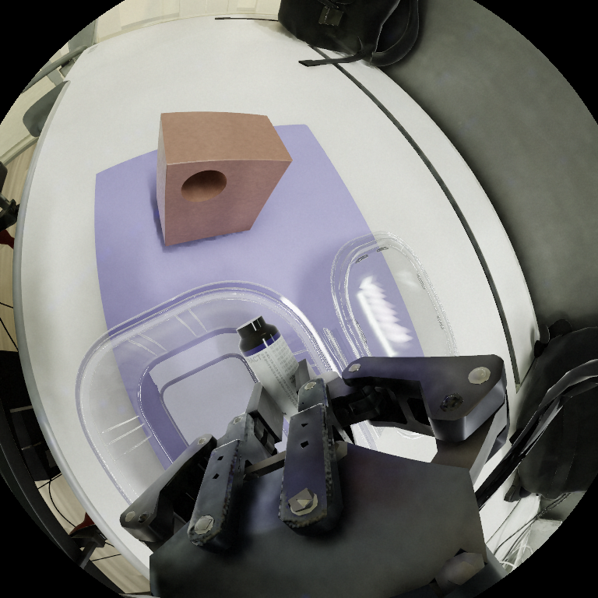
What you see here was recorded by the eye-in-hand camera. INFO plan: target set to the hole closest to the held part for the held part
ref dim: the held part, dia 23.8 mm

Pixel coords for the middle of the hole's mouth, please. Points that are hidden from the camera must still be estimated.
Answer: (204, 186)

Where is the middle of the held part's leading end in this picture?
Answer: (248, 322)

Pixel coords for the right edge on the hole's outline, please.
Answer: (226, 179)

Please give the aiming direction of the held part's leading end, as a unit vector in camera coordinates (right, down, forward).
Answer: [-0.48, -0.87, -0.10]

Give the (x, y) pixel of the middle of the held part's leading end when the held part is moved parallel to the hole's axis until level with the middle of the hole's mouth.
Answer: (207, 202)

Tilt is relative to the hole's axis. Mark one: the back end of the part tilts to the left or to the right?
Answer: right

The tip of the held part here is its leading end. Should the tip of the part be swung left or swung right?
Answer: It should be swung right.

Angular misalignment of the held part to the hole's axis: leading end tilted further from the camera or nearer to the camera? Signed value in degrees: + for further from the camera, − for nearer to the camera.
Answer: -10

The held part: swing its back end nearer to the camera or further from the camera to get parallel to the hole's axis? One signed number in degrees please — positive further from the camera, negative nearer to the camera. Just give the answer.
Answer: -10

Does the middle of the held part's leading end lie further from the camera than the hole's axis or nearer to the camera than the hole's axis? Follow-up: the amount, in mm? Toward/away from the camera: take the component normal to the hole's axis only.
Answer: further, 16.3 mm

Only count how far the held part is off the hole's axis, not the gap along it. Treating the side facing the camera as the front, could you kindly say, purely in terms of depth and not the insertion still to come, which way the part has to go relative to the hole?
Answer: Toward the front

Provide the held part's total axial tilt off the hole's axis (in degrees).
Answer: 14 degrees
